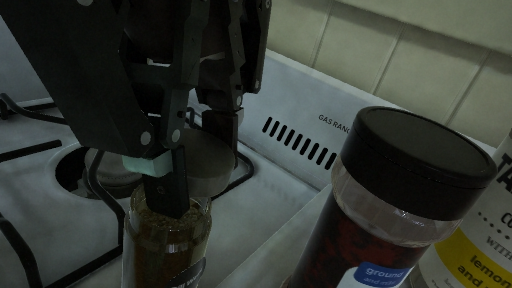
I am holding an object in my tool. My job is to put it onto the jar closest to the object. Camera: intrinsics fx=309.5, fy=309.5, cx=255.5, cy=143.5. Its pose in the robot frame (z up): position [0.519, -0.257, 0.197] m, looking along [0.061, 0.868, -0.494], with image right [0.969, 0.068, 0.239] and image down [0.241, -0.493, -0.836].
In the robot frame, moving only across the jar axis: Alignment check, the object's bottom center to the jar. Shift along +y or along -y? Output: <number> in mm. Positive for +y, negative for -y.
-23
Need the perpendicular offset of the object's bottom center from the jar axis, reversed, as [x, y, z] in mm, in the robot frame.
[-2.6, -23.4, 0.0]
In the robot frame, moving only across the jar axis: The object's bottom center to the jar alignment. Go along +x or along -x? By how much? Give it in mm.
-x, 3 mm
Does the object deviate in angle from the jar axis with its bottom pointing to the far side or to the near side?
Far side
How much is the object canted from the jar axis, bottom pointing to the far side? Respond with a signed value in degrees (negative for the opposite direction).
2
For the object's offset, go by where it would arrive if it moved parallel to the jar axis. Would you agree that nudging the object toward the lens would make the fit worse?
No
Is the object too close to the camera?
No.
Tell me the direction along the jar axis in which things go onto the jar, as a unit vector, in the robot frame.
[0.00, 0.00, -1.00]
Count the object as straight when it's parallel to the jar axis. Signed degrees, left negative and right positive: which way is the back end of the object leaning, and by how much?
+4°
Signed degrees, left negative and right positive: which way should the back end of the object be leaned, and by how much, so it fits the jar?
-4°
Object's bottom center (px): (190, 169)
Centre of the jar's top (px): (172, 200)
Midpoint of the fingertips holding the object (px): (198, 190)
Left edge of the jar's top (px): (130, 195)
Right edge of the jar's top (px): (212, 204)
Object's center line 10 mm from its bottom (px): (194, 155)
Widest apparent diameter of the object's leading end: 83 px
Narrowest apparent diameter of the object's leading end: 52 px
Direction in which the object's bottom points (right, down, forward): [-0.31, 0.80, 0.51]
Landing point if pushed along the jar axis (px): (189, 174)
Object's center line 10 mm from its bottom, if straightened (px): (192, 155)
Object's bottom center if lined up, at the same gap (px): (173, 195)
